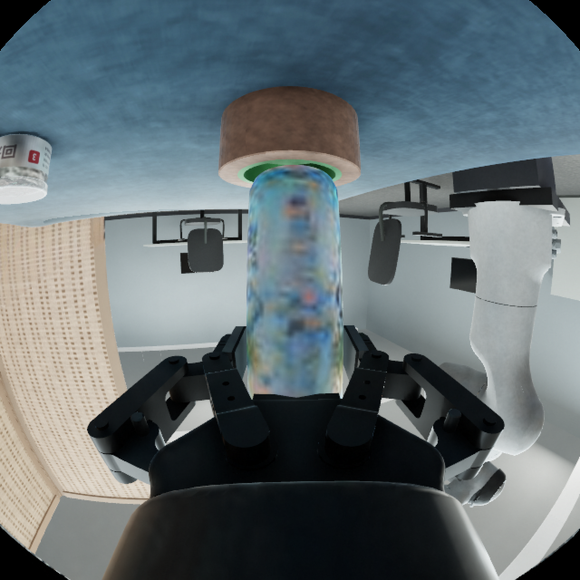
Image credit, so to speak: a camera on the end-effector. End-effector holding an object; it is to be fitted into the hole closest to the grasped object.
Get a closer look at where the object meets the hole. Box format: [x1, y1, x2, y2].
[130, 130, 470, 470]
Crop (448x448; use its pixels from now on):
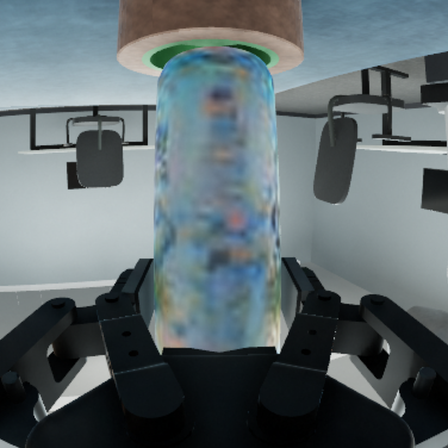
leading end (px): (215, 72)
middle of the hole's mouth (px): (210, 60)
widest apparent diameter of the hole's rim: 121 px
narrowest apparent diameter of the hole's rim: 32 px
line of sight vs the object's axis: 62°
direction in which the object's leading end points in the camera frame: [-0.01, -1.00, 0.09]
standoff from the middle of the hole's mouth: 8 mm
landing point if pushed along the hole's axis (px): (215, 57)
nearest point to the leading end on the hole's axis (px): (210, 76)
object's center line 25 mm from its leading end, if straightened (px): (215, 123)
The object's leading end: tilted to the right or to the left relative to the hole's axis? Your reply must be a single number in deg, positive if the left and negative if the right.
0
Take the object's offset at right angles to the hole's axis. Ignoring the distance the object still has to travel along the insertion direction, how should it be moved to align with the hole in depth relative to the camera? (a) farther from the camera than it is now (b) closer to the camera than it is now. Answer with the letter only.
a
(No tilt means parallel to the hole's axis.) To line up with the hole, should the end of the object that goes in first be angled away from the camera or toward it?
toward
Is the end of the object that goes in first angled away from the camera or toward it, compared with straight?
away
